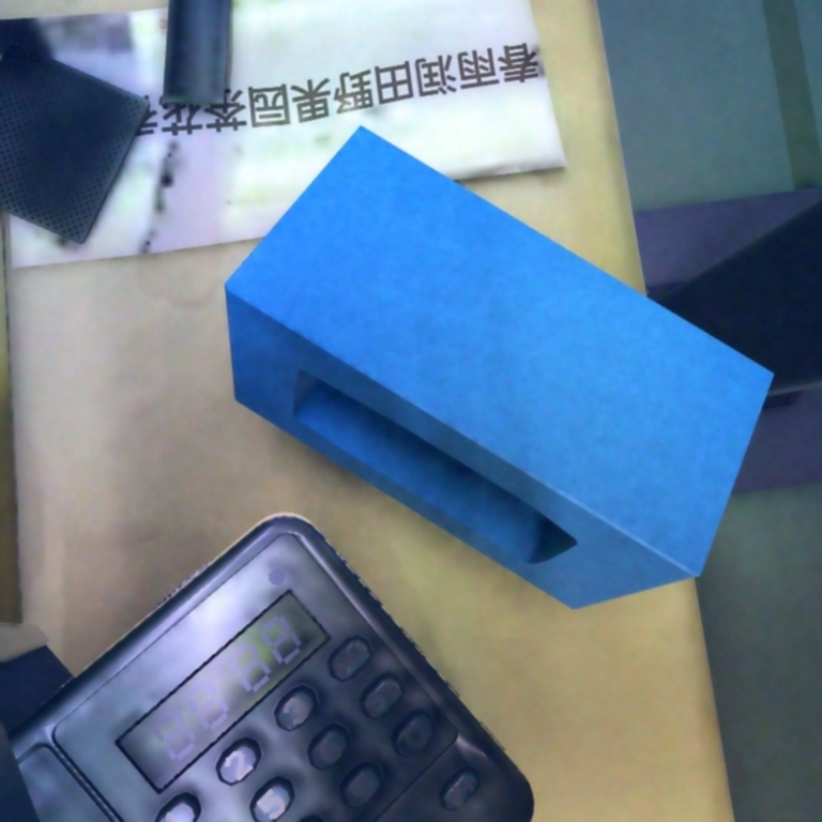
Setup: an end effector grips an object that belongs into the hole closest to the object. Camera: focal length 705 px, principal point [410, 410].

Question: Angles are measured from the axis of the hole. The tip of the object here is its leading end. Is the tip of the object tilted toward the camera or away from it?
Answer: toward
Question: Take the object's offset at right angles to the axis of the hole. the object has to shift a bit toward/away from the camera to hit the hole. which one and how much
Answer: away, 18.1 mm
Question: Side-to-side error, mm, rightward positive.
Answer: 14.4 mm
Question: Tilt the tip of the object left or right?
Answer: Left
